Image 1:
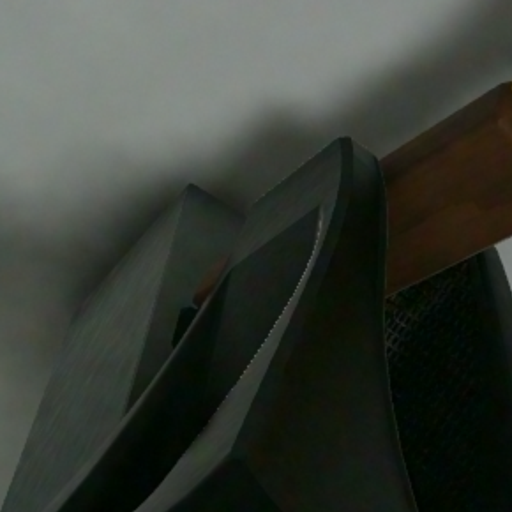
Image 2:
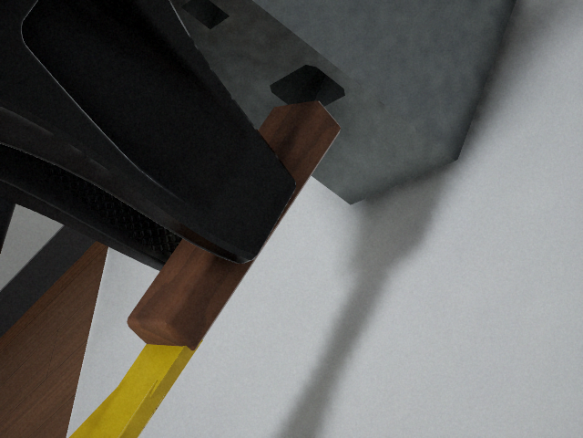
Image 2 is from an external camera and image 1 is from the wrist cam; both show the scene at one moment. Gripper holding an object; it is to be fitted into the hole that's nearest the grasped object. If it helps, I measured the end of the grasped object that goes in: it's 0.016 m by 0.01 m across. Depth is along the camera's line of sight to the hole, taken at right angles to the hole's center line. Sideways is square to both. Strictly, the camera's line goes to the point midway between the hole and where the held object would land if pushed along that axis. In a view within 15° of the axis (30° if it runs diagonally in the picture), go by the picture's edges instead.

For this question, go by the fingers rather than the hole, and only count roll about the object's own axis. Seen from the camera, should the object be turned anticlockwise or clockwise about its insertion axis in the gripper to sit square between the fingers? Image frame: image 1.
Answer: Anticlockwise

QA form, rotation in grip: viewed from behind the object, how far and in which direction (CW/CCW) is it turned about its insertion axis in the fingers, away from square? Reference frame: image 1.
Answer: 12° CW

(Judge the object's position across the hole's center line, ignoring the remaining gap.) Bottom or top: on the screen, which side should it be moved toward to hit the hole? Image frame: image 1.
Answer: bottom

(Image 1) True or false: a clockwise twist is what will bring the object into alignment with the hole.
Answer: False

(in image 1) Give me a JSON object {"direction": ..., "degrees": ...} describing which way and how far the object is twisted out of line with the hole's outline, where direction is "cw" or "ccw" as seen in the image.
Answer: {"direction": "cw", "degrees": 10}

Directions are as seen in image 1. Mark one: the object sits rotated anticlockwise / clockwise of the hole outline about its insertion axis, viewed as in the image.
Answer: clockwise

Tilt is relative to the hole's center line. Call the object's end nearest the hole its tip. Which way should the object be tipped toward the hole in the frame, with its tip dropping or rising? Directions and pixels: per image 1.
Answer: dropping

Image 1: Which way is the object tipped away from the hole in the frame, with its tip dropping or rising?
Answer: rising
